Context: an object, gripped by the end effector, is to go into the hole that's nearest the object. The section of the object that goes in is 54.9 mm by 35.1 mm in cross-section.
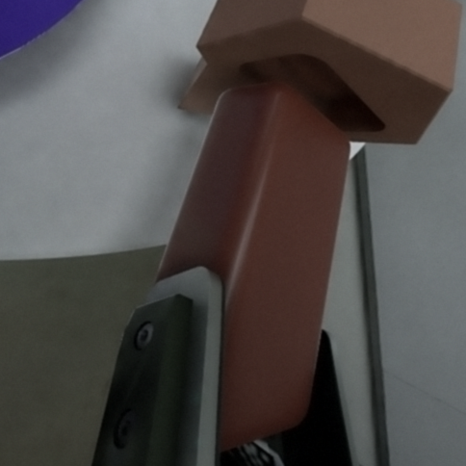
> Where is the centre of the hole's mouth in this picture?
[314, 100]

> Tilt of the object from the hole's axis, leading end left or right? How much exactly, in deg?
left, 2.8°

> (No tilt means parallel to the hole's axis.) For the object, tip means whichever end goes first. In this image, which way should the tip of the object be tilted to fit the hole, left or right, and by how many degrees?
Right, 2.8 degrees

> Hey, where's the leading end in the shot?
[291, 110]

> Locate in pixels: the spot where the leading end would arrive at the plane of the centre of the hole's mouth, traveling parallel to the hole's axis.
[295, 98]

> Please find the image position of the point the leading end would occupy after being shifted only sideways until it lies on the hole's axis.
[310, 113]

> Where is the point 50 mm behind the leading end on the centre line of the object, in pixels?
[258, 238]

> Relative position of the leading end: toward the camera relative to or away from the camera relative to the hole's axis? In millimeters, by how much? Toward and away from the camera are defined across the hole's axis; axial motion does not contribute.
away, 3.7 mm

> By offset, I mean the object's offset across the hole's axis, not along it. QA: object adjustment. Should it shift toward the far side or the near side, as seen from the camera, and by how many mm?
Near side, 3.7 mm

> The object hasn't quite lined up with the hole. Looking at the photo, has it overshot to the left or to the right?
It has overshot to the left.

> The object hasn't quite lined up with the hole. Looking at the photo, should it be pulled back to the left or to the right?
It should be pulled back to the right.

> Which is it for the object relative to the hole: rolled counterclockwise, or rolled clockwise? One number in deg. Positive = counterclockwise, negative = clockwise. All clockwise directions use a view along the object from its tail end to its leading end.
-2.0

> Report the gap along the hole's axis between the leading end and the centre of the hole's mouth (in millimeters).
5.7 mm

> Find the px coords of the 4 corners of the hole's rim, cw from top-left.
[229, 66], [313, 49], [392, 132], [314, 130]
